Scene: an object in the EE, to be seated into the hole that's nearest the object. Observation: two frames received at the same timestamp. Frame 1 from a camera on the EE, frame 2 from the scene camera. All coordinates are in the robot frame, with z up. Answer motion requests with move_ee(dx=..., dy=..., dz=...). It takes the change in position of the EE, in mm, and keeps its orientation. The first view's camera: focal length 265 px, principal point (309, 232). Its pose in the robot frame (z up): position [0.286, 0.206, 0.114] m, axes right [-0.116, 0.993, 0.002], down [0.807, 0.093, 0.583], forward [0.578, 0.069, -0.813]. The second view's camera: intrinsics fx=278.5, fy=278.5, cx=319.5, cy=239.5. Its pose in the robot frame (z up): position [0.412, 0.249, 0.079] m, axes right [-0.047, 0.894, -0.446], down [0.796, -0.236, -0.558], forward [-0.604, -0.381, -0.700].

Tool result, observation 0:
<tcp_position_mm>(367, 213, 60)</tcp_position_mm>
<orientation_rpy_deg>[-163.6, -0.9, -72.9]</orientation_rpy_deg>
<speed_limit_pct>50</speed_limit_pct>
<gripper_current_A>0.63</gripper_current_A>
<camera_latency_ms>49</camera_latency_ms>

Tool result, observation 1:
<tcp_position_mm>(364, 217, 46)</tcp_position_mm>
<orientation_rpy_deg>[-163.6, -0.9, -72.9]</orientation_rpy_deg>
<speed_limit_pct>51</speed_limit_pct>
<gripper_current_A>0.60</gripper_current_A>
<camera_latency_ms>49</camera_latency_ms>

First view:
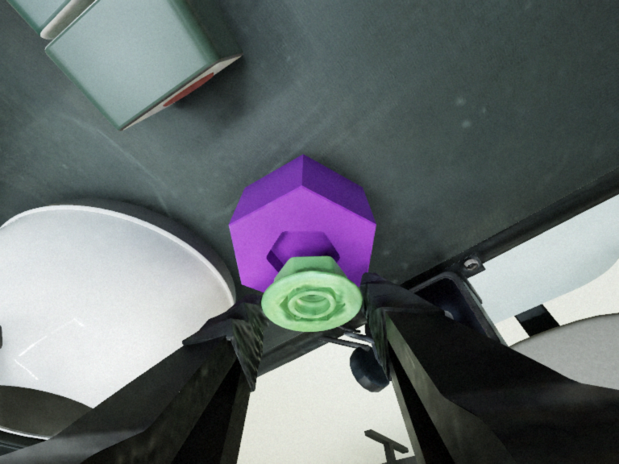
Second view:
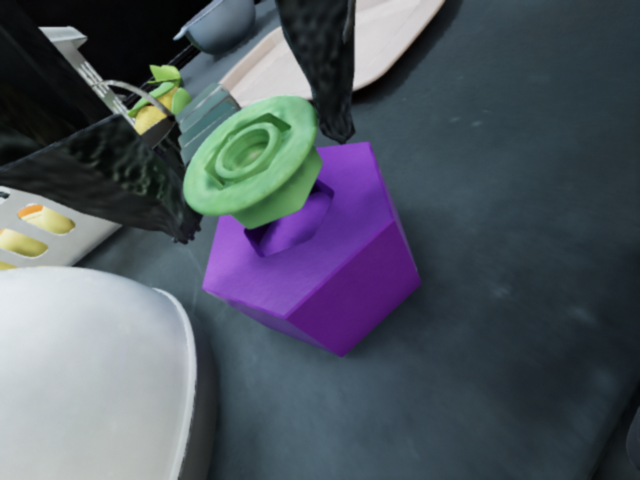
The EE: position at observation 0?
(367, 213, 60)
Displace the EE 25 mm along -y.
move_ee(dx=0, dy=-25, dz=0)
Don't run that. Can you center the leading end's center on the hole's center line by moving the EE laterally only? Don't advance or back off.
move_ee(dx=0, dy=-3, dz=0)
